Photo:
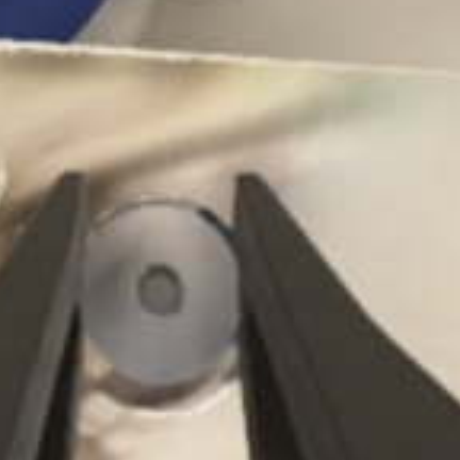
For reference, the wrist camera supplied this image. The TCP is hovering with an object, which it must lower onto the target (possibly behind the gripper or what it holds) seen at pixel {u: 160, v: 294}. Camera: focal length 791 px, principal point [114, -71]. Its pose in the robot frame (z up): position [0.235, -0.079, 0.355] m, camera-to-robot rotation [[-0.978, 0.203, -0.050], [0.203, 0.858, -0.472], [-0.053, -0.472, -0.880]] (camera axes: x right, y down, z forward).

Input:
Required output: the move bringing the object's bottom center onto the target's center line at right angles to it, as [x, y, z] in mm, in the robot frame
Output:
[-0.3, -0.2, 0.0]
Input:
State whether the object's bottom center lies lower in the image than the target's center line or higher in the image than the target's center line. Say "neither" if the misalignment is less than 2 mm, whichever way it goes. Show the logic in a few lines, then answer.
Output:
Bottom at [158, 281], target at [160, 294]
Gap along the axis ≈ 32.2 mm
Pushed straight on, it lands at [159, 296]
Its miss has a component of 1.6 px toward the bottom of the picture
Scale that way ≈ 6.33 px/mm
Offset = 1.6 / 6.33 = 0.3 mm
Answer: neither
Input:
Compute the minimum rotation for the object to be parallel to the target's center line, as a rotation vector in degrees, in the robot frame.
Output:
[11, -1, 0]
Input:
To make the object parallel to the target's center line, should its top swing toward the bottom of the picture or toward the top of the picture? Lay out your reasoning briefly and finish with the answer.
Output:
Bottom at [158, 281]
10 mm back along its center line: [159, 292]
If it were straight, that would be at [158, 275]
The difference has a component of 16.8 px toward the bottom of the picture
At about 8.66 px/mm, that's 16.8 / 8.66 = 1.9 mm
Its top leans asin(1.9 / 10) = 11° that way, so its bottom points toward the top of the picture
Answer: Up
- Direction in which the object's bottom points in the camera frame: [0.03, 0.29, 0.96]
